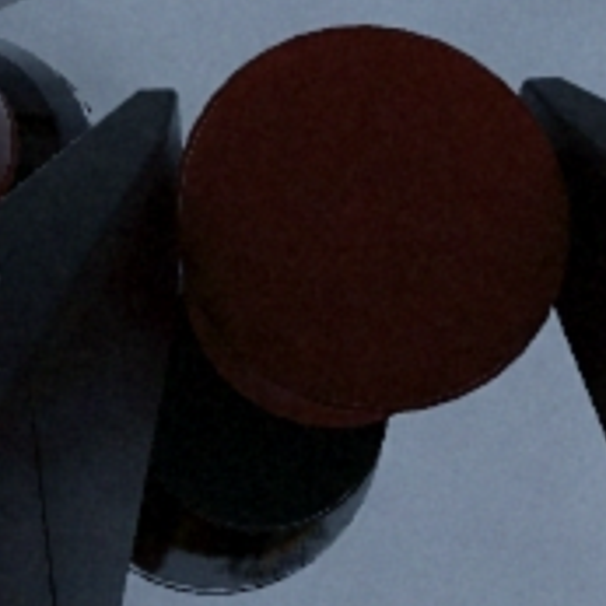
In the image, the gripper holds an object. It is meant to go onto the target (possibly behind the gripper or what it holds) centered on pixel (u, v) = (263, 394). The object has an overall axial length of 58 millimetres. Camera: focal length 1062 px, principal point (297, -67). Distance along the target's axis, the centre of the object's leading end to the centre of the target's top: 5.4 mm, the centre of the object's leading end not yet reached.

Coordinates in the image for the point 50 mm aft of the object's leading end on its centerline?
(372, 223)
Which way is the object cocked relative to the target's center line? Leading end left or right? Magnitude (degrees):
Right, 6°
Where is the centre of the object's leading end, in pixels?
(331, 271)
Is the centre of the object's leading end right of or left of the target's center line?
Right
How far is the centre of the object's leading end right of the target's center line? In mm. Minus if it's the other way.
8
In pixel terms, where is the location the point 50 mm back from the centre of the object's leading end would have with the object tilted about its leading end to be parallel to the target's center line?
(426, 200)
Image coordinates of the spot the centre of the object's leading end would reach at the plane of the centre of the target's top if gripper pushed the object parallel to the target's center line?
(324, 276)
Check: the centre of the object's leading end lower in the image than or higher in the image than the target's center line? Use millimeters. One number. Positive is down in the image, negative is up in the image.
-15
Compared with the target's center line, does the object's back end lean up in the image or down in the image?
Down
